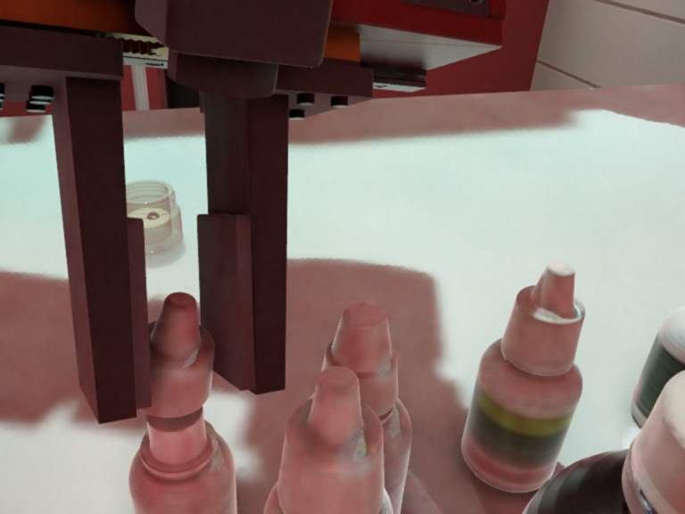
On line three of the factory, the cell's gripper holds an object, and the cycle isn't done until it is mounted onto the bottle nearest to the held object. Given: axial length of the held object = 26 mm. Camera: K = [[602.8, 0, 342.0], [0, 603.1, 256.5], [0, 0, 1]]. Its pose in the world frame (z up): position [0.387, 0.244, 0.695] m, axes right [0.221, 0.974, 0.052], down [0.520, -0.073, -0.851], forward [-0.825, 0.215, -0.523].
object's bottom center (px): (169, 387)
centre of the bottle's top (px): (174, 411)
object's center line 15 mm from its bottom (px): (175, 338)
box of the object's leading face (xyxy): [125, 359, 210, 419]
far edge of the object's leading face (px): (165, 359)
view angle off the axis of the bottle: 45.1 degrees
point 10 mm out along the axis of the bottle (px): (170, 379)
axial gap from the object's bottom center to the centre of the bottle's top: 5.5 mm
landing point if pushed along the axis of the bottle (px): (171, 405)
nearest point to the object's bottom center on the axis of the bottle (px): (172, 393)
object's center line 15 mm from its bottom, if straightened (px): (162, 336)
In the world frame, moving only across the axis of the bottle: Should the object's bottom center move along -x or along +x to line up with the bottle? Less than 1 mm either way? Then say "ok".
+x
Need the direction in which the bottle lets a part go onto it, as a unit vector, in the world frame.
[0.00, 0.00, -1.00]
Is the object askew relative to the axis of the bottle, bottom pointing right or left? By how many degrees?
10.5 degrees left
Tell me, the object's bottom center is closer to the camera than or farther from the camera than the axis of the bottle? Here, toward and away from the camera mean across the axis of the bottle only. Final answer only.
farther
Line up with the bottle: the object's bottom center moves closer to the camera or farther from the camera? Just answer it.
closer
